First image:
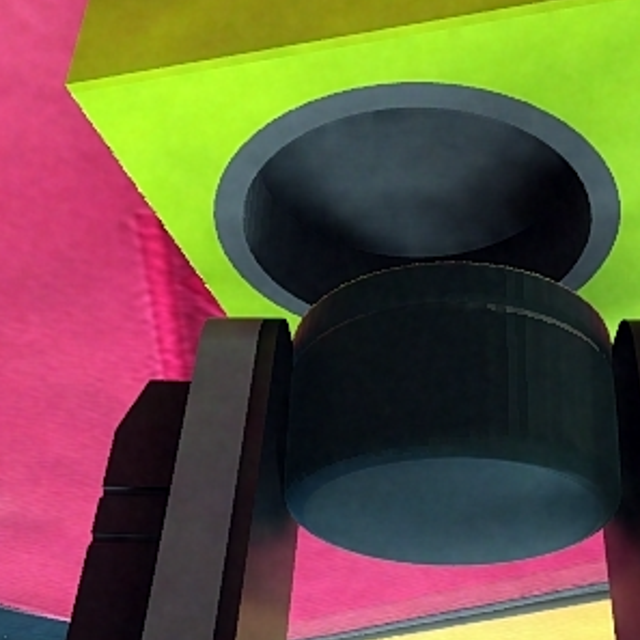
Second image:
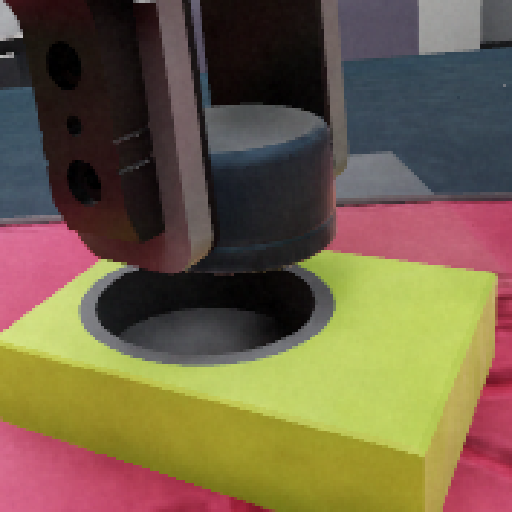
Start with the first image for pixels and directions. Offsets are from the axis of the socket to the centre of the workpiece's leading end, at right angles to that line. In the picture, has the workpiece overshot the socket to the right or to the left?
It has overshot to the right.
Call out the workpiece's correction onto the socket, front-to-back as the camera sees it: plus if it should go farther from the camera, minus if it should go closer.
-4.4 mm
